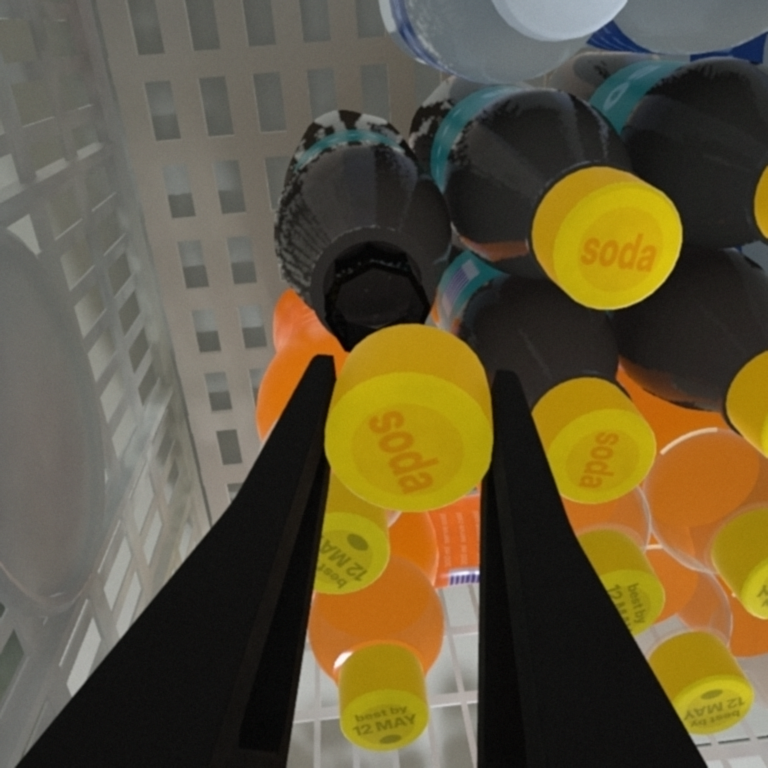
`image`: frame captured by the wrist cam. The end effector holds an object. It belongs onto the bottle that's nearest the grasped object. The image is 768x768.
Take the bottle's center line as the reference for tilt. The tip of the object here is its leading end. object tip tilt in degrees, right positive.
9
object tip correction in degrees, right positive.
-9
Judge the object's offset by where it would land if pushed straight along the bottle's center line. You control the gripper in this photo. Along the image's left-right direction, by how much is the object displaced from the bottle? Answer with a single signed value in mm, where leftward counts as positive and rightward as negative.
-3.4 mm
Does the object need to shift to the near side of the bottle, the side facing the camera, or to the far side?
near
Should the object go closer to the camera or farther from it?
Closer
